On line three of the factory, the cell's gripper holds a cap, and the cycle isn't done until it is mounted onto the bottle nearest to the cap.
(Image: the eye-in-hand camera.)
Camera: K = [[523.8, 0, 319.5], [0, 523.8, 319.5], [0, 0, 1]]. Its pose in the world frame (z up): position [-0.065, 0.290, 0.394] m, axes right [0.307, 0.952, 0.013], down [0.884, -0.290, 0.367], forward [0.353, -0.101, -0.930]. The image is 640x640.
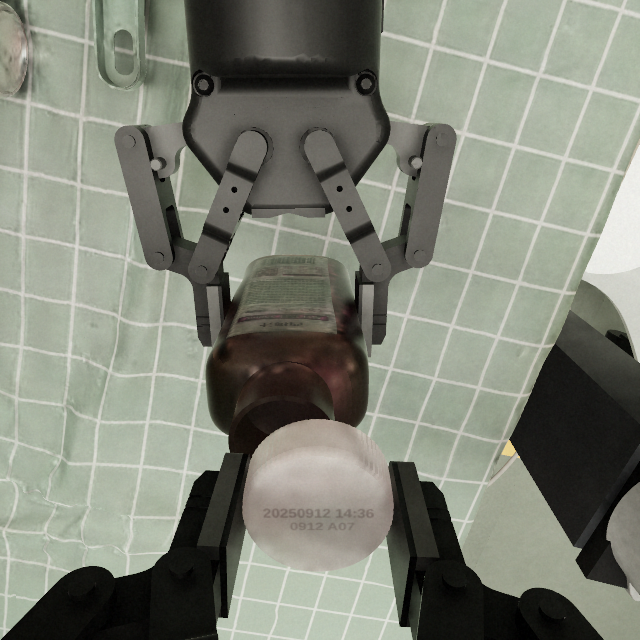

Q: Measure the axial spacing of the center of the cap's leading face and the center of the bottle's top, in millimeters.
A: 15 mm
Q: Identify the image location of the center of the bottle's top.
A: (282, 443)
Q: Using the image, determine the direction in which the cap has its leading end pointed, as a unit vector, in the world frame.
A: [0.01, 0.02, -1.00]
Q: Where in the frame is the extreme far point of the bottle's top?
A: (281, 487)
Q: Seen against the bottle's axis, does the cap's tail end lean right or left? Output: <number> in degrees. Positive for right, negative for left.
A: -1
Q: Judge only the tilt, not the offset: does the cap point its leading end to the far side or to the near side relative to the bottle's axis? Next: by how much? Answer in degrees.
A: 0 degrees
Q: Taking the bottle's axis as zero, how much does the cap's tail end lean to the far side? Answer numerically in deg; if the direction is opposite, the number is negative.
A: 0
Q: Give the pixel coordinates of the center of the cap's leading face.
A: (318, 478)
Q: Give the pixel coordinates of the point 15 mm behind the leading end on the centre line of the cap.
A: (317, 515)
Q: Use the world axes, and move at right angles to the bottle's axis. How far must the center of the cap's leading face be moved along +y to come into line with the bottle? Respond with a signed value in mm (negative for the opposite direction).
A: -10
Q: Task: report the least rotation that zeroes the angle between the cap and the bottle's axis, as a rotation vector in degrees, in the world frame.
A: [-1, 0, 0]
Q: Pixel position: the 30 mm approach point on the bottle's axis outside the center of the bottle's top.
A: (276, 509)
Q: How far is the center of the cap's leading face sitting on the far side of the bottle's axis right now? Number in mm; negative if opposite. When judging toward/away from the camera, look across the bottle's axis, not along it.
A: 2
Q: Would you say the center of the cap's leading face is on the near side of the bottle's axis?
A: No
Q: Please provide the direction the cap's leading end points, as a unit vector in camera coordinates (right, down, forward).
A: [0.01, -0.37, 0.93]
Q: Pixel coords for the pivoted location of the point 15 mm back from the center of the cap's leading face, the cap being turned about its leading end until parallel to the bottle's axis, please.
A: (318, 515)
